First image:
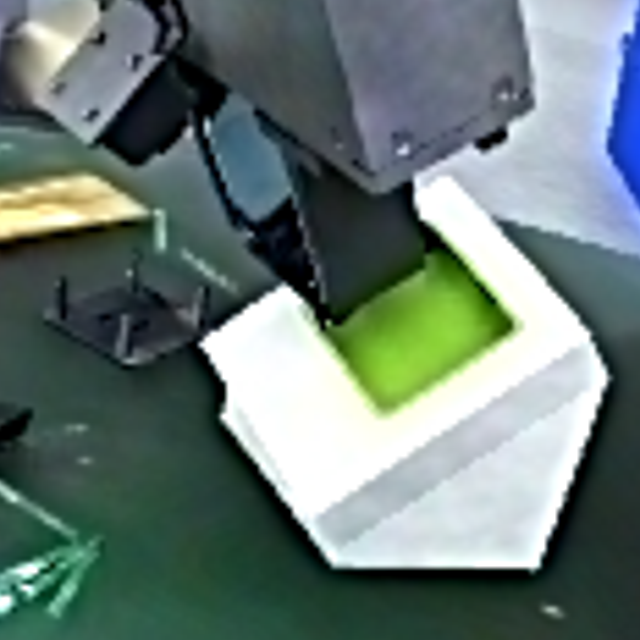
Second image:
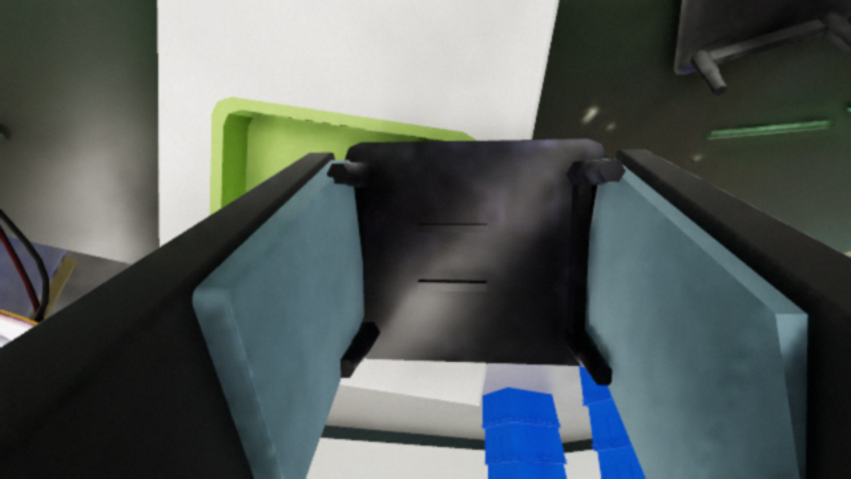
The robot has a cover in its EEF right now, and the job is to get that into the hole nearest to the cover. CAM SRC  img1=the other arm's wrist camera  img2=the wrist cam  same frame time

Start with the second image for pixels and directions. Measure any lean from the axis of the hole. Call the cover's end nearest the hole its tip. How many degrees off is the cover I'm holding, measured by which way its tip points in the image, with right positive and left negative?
3°
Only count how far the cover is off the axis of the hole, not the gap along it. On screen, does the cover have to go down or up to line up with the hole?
Up
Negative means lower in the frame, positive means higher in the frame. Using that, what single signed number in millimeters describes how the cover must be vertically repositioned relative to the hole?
+1.2 mm
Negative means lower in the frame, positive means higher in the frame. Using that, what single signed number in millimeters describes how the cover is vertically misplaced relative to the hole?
-1.2 mm
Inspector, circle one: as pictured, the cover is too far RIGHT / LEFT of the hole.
Right
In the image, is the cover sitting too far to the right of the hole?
Yes
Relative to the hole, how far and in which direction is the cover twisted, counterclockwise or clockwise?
It's twisted 9° counterclockwise.
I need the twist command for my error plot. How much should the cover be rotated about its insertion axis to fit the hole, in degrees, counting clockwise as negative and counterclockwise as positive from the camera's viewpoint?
-9°
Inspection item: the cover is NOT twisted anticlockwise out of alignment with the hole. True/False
False
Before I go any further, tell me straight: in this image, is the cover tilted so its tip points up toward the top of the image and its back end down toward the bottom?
No
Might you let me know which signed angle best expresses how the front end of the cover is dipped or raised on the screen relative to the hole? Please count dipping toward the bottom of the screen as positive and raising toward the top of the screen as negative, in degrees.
+5°
